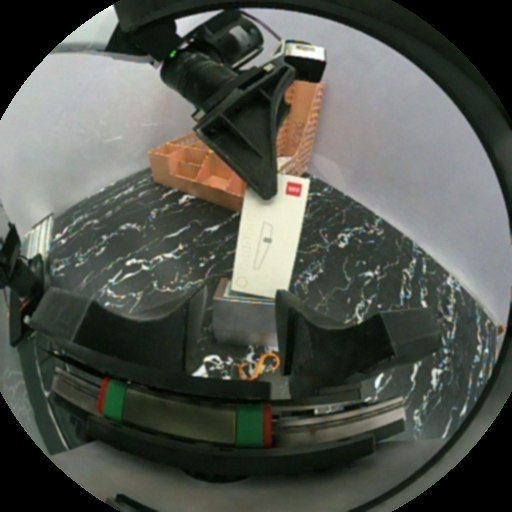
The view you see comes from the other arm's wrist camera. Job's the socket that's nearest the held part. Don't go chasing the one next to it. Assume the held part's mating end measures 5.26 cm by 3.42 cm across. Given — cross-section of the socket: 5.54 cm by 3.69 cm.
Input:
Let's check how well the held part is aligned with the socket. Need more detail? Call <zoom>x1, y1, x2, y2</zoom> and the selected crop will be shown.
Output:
<zoom>120, 140, 350, 370</zoom>
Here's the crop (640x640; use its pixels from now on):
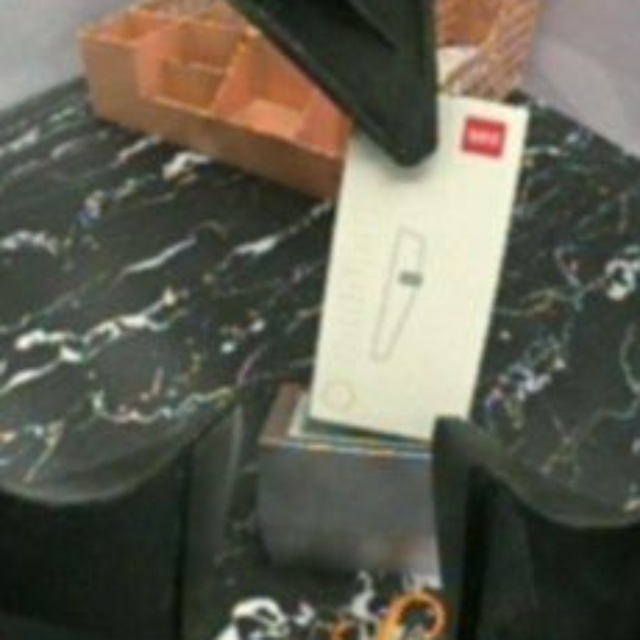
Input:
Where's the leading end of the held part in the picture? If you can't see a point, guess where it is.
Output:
(388, 413)
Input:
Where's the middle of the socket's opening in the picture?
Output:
(377, 419)
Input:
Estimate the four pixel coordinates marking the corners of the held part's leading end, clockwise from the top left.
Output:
(327, 384), (458, 408), (460, 447), (307, 418)
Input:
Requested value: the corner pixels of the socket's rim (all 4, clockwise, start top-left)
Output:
(309, 395), (443, 407), (456, 447), (299, 433)
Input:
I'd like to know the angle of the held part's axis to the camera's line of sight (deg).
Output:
66
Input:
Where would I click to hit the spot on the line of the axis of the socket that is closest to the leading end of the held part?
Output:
(379, 406)
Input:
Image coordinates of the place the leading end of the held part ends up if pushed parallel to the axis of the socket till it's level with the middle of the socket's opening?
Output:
(386, 427)
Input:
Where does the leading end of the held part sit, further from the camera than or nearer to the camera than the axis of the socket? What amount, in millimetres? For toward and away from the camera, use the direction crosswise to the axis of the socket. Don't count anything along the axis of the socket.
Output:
Unclear from this view: probably between 16.0 mm nearer and 4.0 mm nearer. I'd look again from closer, or from another side.
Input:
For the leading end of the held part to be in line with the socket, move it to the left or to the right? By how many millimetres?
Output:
3.8 mm left
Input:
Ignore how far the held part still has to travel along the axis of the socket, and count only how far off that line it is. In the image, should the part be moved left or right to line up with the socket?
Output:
Left
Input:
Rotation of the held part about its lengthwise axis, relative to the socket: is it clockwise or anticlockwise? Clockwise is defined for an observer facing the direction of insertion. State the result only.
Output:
Clockwise
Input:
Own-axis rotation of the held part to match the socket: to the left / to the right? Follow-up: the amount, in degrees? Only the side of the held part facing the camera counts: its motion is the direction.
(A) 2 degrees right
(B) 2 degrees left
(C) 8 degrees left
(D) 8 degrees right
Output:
D
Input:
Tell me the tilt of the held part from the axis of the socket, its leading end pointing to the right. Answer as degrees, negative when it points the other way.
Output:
-3
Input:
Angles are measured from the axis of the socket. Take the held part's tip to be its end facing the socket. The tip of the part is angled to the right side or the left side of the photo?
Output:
It is angled to the left side.
